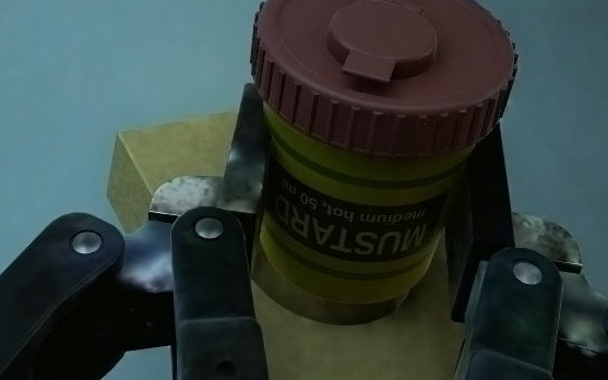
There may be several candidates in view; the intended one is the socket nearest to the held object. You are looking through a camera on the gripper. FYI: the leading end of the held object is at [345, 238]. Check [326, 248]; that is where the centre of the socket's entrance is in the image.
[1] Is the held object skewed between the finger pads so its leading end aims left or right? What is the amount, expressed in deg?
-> 0°
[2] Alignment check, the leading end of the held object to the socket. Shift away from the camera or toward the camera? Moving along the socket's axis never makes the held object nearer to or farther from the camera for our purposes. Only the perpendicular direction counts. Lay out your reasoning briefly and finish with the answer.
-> Leading end at [345, 238], socket at [326, 248]
Gap along the axis ≈ 6.9 mm
Pushed straight in, it lands at [336, 258]
Its miss has a component of 5.3 px toward the camera
Scale that way ≈ 3.29 px/mm
Offset = 5.3 / 3.29 = 1.6 mm
=> Away
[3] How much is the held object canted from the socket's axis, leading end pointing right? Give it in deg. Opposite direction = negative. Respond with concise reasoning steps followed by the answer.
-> Leading end at [345, 238]
50 mm back along its center line: [382, 50]
If it were straight, that would be at [418, 61]
The difference has a component of 36.9 px left
At about 5.41 px/mm, that's 36.9 / 5.41 = 6.8 mm
Its back end leans asin(6.8 / 50) = 8° that way, so its leading end points right
=> 8
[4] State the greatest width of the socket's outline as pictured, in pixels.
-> 184 px
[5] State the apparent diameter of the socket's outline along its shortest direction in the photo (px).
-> 134 px
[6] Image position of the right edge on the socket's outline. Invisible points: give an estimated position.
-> [411, 284]
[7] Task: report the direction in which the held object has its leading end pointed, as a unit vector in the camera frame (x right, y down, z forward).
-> [-0.10, 0.80, 0.59]
